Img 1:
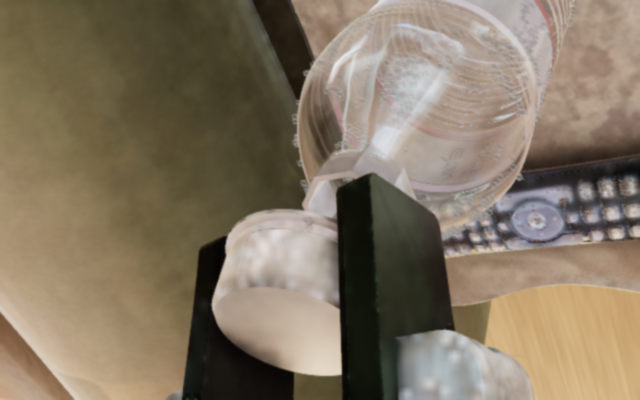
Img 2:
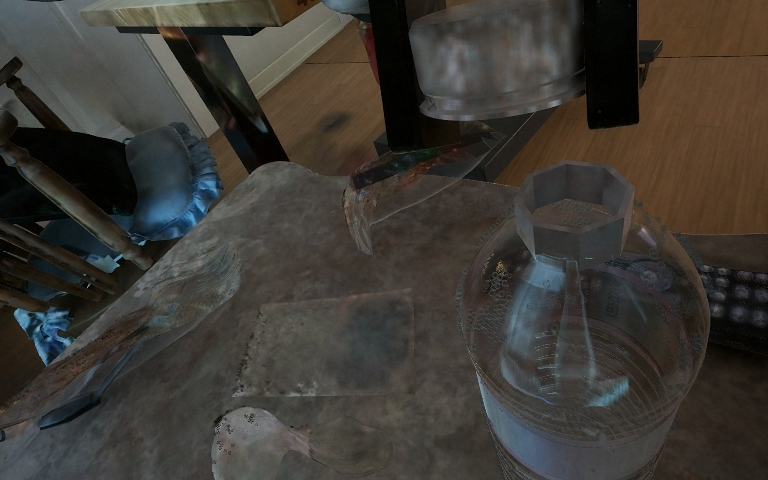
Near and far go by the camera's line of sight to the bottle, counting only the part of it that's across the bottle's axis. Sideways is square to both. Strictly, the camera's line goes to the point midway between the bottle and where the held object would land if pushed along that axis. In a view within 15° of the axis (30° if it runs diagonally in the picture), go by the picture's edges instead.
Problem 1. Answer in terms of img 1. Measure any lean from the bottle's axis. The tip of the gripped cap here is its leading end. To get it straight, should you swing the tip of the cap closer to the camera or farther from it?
farther
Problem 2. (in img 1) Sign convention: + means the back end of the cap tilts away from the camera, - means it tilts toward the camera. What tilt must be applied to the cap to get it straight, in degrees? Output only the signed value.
-6
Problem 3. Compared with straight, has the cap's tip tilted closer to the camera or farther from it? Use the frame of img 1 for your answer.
Closer to the camera.
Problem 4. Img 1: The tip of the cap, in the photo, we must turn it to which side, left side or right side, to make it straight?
right
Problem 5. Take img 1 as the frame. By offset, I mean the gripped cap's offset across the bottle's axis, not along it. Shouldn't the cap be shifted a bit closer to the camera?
No
